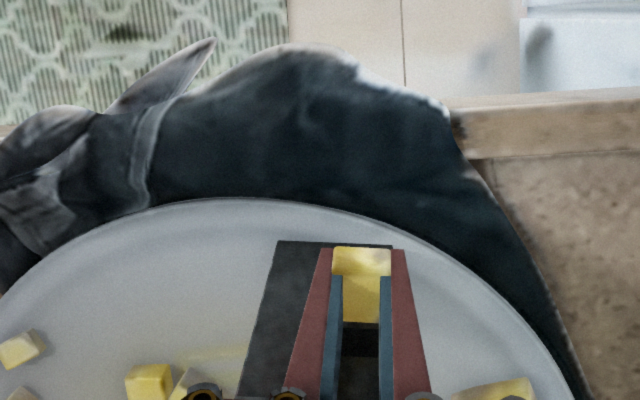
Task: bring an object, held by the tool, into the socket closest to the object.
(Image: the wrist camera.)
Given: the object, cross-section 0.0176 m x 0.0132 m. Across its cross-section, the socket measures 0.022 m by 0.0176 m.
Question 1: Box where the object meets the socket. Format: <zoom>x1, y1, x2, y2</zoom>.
<zoom>270, 200, 470, 400</zoom>
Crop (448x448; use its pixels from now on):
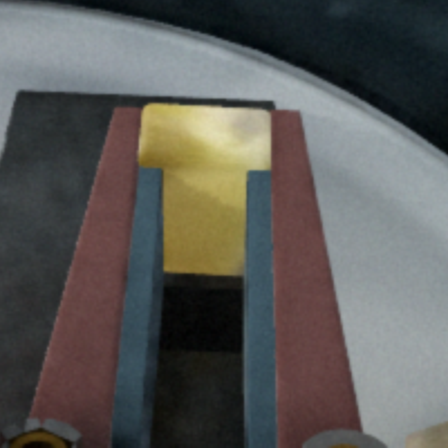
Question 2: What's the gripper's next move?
Tilt the object's back end 14° to the far side, pivoting on its leading end. Turn it 3° counterclockwise, as seen from its back end. Move the object 9.3 mm to the near side. Then push it straight in.
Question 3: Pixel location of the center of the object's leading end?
(200, 245)
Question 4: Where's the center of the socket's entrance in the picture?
(195, 317)
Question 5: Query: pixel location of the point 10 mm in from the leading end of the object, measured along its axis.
(203, 188)
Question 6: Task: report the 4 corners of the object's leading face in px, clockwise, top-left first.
(140, 211), (263, 218), (264, 280), (134, 273)
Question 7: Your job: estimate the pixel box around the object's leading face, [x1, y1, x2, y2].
[134, 211, 264, 280]
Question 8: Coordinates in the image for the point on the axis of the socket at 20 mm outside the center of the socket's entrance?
(203, 181)
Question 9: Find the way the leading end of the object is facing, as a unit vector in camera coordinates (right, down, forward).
[-0.01, 0.86, 0.51]
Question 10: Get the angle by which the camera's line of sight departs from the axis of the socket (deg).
61
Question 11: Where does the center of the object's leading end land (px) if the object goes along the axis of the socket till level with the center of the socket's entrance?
(198, 285)
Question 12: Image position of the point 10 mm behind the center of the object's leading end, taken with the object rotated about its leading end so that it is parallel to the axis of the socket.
(204, 179)
